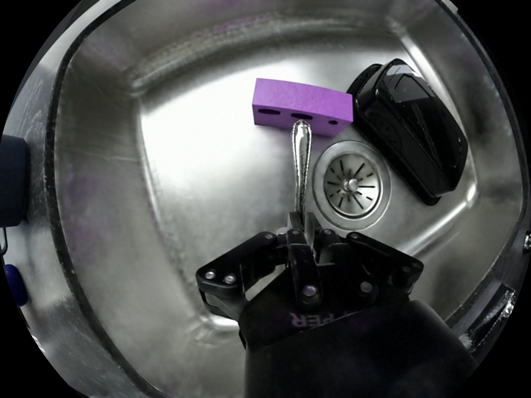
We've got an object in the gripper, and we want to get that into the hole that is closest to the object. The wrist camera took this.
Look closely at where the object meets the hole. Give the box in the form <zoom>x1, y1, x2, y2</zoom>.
<zoom>250, 90, 360, 200</zoom>
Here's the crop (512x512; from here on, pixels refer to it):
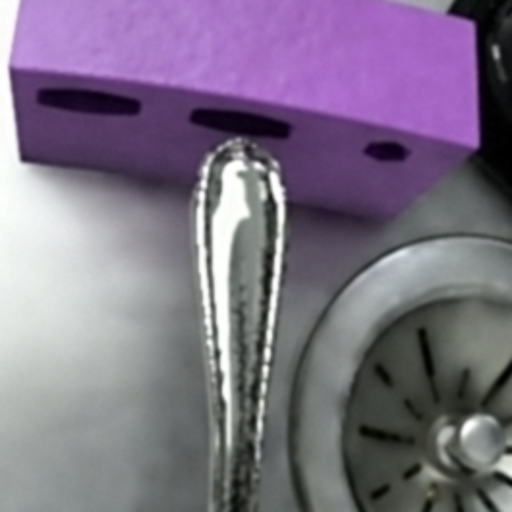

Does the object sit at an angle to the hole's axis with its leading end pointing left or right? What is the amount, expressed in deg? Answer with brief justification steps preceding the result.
Leading end at (239, 142)
50 mm back along its center line: (238, 369)
If it were straight, that would be at (218, 367)
The difference has a component of 20.0 px right
At about 4.92 px/mm, that's 20.0 / 4.92 = 4.1 mm
Its rear end leans asin(4.1 / 50) = 5° that way, so its leading end points left
Answer: Left, 5°
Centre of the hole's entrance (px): (242, 123)
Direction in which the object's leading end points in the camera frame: [0.04, -1.00, 0.00]
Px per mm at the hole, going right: 4.6
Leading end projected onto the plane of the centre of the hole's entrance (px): (240, 123)
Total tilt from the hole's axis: 5°
